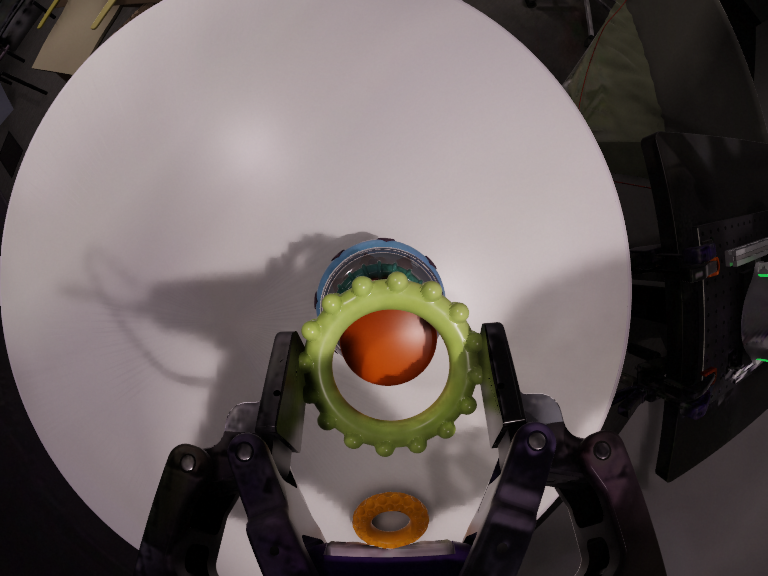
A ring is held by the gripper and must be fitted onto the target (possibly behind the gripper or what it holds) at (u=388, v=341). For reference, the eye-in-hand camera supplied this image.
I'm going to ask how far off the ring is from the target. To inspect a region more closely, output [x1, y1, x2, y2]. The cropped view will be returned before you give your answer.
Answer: [240, 270, 480, 510]
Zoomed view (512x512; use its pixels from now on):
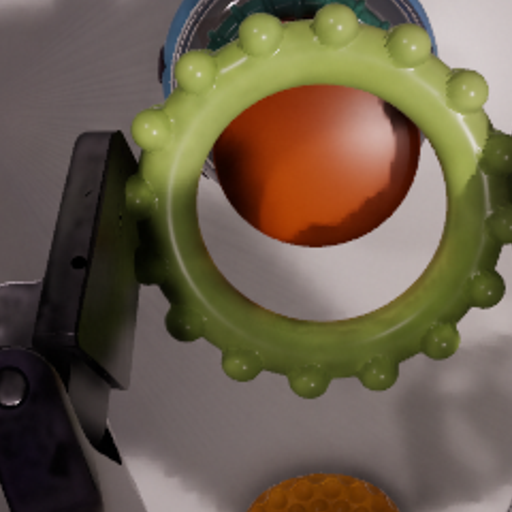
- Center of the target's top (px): (317, 152)
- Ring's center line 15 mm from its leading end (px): (321, 222)
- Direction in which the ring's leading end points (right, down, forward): [0.03, -0.04, 1.00]
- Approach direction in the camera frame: [-0.03, -0.07, 1.00]
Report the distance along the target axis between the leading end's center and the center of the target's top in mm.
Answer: Can't tell exactly when looking along the axis: roughly 4 to 19 mm. A look from the side would help.
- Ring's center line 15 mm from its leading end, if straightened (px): (327, 225)
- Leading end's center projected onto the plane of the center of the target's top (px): (319, 182)
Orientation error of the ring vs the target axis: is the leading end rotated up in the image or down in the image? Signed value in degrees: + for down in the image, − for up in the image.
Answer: 2
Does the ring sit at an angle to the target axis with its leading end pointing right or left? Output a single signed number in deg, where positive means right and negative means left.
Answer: 4
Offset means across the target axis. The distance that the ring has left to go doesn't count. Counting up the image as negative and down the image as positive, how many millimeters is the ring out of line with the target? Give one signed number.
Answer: +5.8 mm
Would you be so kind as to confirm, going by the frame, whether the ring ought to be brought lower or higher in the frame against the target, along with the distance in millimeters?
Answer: Higher, 5.8 mm
